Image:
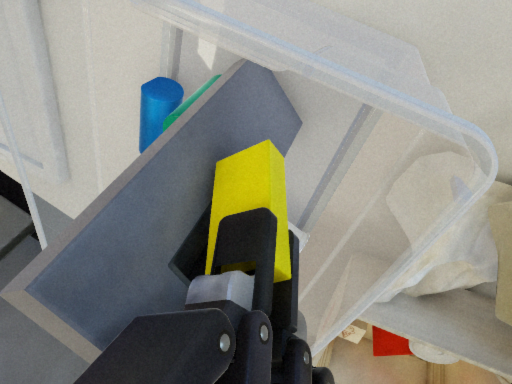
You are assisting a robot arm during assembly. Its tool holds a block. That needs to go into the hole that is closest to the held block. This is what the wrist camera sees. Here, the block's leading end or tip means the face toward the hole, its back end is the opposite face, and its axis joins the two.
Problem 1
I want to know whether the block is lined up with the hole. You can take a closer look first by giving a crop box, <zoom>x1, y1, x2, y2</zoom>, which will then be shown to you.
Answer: <zoom>70, 120, 310, 360</zoom>
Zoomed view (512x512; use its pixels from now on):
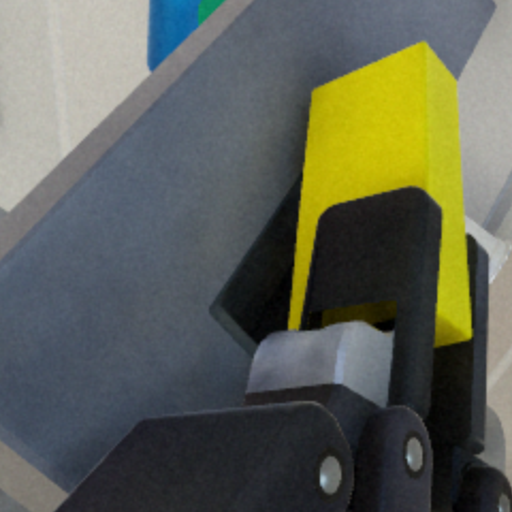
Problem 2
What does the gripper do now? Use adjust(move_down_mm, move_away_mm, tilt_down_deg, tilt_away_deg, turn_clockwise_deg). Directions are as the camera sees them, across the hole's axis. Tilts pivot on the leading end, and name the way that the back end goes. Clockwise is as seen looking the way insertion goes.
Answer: adjust(-0.2, 7.0, 4, -12, 19)
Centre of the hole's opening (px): (322, 218)
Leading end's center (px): (320, 219)
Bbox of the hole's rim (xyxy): [217, 96, 400, 369]
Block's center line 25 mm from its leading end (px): (429, 181)
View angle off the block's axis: 58°
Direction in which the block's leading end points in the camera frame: [-0.85, 0.32, 0.42]
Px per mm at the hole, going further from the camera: 3.3
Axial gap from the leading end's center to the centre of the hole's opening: 6 mm
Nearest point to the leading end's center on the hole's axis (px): (343, 212)
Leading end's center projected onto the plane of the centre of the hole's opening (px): (299, 224)
